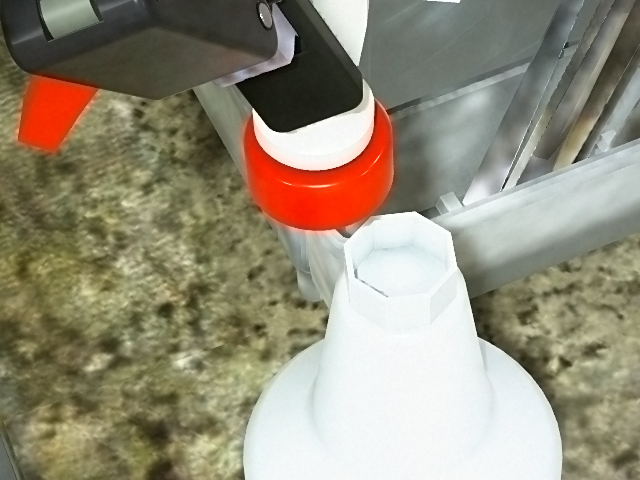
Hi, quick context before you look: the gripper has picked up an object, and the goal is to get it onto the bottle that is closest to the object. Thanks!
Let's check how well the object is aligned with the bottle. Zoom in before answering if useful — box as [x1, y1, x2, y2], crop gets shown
[120, 0, 500, 380]
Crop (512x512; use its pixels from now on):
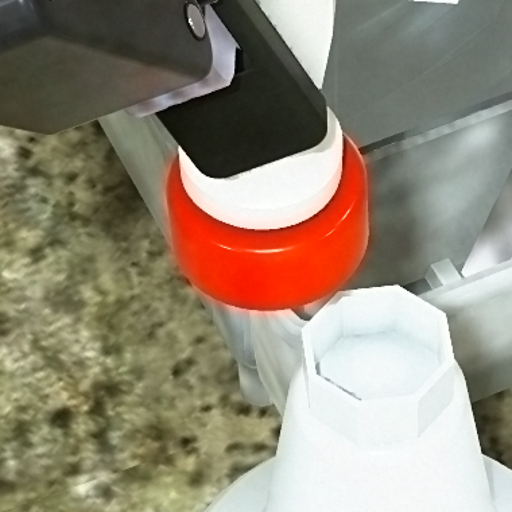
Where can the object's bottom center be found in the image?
(269, 232)
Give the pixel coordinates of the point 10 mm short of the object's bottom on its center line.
(267, 194)
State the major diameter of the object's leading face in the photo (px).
198
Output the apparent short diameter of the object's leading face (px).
154
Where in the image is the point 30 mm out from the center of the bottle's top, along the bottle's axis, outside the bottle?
(376, 238)
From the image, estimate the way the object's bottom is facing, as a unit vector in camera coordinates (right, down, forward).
[0.04, 0.60, 0.80]
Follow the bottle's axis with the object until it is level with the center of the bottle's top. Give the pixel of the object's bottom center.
(275, 350)
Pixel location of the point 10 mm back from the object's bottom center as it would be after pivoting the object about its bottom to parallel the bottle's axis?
(267, 194)
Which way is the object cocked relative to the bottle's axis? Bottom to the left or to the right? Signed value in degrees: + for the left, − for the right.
-1
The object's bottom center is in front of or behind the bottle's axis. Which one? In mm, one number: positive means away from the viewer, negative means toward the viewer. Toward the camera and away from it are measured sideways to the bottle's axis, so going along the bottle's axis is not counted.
-0.6
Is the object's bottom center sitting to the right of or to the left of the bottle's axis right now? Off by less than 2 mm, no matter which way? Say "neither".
Left
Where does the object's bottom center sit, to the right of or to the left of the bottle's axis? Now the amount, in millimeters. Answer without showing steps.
17.8 mm left
